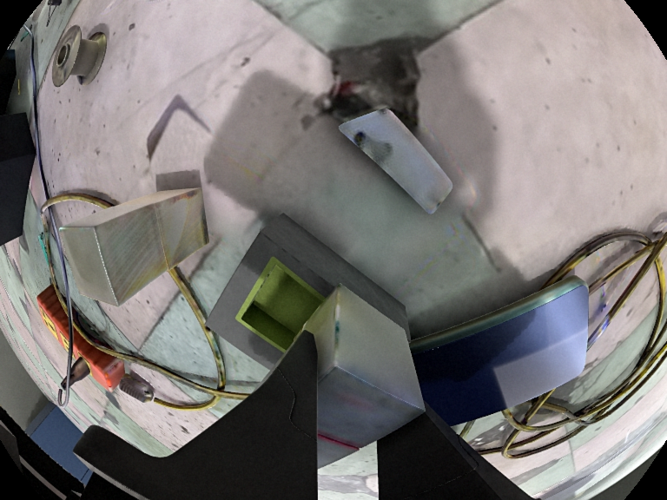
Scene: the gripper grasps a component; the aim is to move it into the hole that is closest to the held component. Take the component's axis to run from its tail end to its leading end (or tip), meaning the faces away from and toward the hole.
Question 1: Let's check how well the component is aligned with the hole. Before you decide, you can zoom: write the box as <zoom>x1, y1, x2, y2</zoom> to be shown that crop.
<zoom>170, 140, 530, 500</zoom>
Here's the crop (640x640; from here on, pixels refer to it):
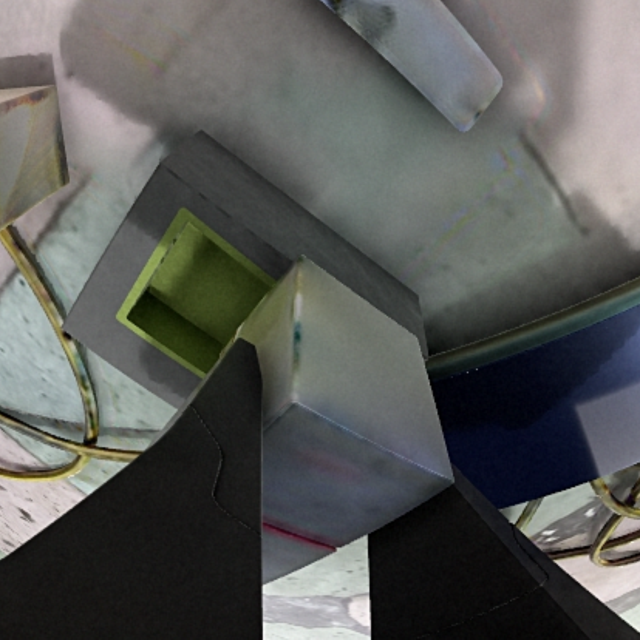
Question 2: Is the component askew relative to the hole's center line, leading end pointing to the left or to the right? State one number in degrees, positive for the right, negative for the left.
-5
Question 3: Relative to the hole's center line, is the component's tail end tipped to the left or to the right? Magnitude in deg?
5 degrees right
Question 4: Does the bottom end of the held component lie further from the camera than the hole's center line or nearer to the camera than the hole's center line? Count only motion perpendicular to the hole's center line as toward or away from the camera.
nearer
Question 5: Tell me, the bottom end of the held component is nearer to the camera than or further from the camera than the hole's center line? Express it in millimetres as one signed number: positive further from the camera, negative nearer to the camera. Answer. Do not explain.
-8.2
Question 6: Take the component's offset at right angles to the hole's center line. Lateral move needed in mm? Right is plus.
-26.5 mm
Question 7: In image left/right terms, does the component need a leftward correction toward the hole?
Yes
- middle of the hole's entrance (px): (216, 320)
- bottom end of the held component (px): (319, 342)
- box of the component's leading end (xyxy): [215, 252, 425, 411]
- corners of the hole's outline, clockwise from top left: (186, 221), (326, 322), (242, 396), (119, 314)
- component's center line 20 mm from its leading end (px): (320, 403)
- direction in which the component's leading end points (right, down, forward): [0.04, -0.38, 0.92]
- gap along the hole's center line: 7.4 mm
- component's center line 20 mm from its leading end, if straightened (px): (311, 402)
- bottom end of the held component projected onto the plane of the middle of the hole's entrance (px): (322, 324)
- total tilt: 5 degrees
